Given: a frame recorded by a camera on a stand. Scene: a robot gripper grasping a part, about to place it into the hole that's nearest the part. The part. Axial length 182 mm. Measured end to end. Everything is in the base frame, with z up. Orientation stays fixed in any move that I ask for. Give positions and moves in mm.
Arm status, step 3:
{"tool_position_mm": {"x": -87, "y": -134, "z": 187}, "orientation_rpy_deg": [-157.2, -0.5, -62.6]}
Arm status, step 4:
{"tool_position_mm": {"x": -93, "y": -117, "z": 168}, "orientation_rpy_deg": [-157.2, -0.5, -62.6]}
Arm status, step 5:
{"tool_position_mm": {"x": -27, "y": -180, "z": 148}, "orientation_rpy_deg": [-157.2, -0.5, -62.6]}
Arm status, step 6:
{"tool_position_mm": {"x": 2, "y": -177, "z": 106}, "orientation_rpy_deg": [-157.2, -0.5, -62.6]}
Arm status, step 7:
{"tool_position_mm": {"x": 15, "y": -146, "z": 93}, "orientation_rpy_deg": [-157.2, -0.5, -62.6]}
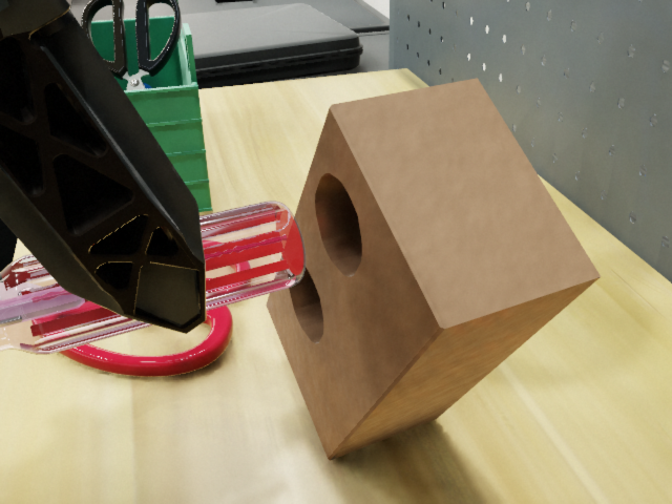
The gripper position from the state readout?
{"x": 15, "y": -146, "z": 93}
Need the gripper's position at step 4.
{"x": -93, "y": -117, "z": 168}
